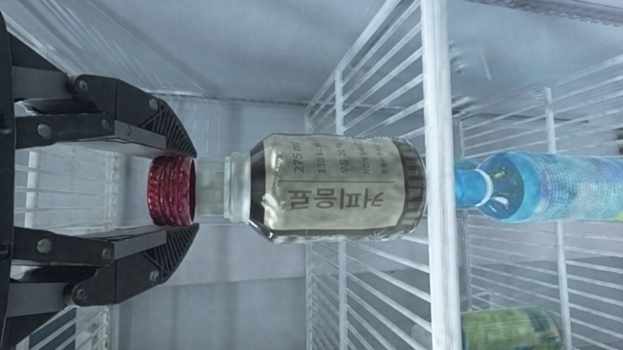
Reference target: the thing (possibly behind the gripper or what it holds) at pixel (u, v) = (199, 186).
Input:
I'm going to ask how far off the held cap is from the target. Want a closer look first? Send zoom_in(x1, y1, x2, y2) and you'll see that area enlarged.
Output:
zoom_in(90, 130, 220, 260)
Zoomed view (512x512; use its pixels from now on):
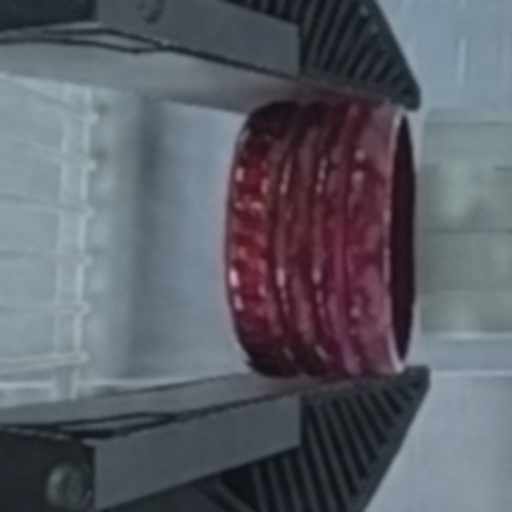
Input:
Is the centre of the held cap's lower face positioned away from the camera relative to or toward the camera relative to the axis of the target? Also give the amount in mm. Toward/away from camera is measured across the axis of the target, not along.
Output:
Hard to tell from this view: probably between 10 mm toward and 3 mm away. A closer look or another angle would help.
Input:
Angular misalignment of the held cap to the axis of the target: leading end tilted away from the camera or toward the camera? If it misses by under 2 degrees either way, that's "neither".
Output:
neither
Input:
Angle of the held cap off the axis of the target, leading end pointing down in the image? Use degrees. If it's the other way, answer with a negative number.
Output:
-0.8
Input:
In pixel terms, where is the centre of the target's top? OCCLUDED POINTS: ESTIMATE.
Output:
[429, 224]
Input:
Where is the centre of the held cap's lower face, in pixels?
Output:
[406, 237]
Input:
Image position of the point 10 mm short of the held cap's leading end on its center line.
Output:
[328, 238]
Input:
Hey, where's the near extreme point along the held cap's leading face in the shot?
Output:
[389, 238]
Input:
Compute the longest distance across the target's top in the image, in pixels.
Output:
232
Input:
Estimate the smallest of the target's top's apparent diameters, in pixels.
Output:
27
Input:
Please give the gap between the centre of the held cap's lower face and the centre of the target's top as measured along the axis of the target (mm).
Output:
3
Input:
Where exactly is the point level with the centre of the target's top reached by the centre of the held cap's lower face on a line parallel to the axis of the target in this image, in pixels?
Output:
[426, 237]
